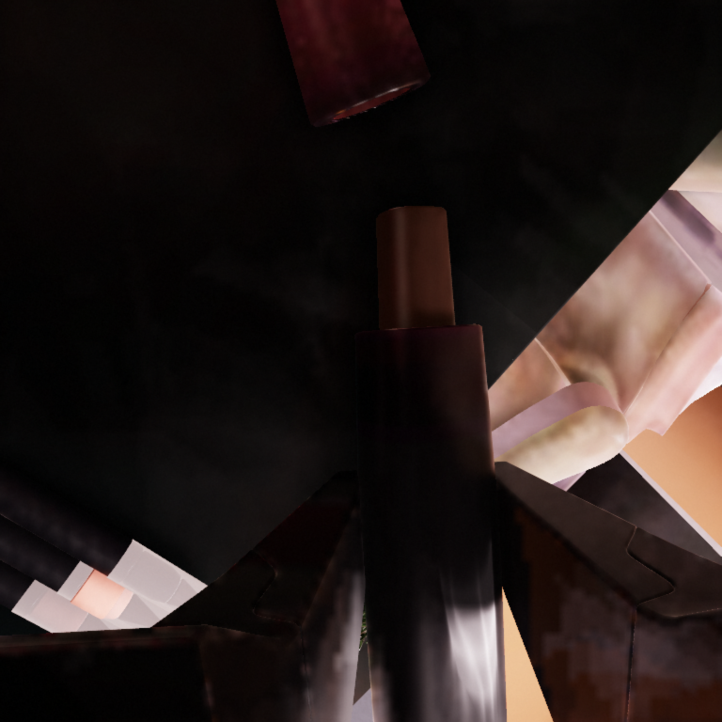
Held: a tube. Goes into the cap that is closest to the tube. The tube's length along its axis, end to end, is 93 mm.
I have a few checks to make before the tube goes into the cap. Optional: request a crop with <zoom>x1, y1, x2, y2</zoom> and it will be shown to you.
<zoom>280, 0, 700, 420</zoom>
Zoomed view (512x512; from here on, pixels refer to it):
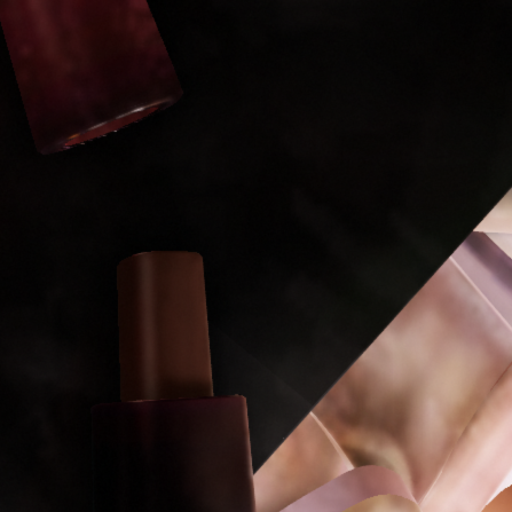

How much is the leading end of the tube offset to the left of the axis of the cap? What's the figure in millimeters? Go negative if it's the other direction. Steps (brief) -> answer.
Leading end at [158, 258], cap at [110, 126]
Gap along the axis ≈ 17.5 mm
Pushed straight in, it lands at [115, 127]
Its miss has a component of 3.8 px to the right
Scale that way ≈ 7.99 px/mm
Offset = 3.8 / 7.99 = 0.5 mm
Answer: -0.5

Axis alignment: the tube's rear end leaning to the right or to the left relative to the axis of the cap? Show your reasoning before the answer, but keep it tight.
Leading end at [158, 258]
30 mm back along its center line: [172, 478]
If it were straight, that would be at [224, 454]
The difference has a component of 55.0 px to the left
At about 7.04 px/mm, that's 55.0 / 7.04 = 7.8 mm
Its rear end leans asin(7.8 / 30) = 15° that way, so its leading end points to the right
Answer: left

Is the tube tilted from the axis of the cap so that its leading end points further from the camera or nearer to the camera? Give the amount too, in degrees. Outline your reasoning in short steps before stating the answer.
If it were straight, the tube would be seen about 95° from end-on
It's seen about 79° from end-on
Its rear end leans 95 - 79 = 16° nearer to the camera, so its leading end points further from the camera
Answer: 16° further
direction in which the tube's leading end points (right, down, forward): [-0.06, -1.00, -0.04]
